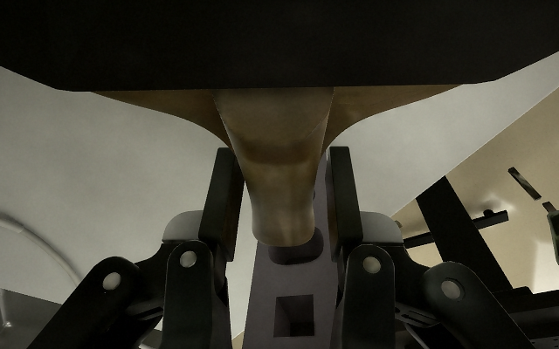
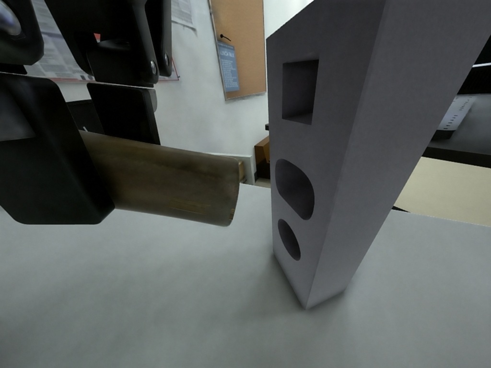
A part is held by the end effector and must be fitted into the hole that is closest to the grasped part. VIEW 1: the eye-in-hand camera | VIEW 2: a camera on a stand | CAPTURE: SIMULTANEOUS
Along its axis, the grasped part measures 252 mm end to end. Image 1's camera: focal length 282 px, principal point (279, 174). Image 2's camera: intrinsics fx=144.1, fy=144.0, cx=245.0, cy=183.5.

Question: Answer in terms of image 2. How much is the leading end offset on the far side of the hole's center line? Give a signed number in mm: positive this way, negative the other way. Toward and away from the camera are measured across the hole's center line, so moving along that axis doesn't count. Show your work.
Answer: Image 2: leading end at (234, 190), hole at (290, 187)
Image 1: leading end at (283, 223), hole at (295, 244)
Let g be the gap along the axis, d the offset away from image 2's camera, and s the offset downward in image 2
s ≈ -6.6 mm
In image 2 it looks 24.2 mm out along the axis: 0.89 g + 0.46 d + 0.02 s = 24.2
In image 1 it looks -2.2 mm across the axis (right is positive): 0.94 d - 0.33 s = -2.2
Solving: g = 29.7 mm, d = -4.7 mm
Answer: -4.7

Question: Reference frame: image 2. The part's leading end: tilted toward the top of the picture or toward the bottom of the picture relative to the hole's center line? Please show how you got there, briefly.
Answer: Leading end at (234, 190)
50 mm back along its center line: (113, 171)
If it were straight, that would be at (114, 224)
The difference has a component of 51.1 px toward the top of the picture
At about 2.45 px/mm, that's 51.1 / 2.45 = 20.9 mm
Its tail end leans asin(20.9 / 50) = 25° that way, so its leading end points toward the bottom of the picture
Answer: down
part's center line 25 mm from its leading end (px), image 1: (282, 204)
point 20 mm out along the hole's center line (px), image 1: (287, 223)
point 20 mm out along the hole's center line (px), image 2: (256, 198)
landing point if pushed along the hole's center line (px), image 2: (291, 174)
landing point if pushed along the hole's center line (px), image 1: (295, 255)

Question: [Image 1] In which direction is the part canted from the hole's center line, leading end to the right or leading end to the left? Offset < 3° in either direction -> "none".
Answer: left

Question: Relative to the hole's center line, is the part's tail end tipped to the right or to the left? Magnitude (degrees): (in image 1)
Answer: 6° right
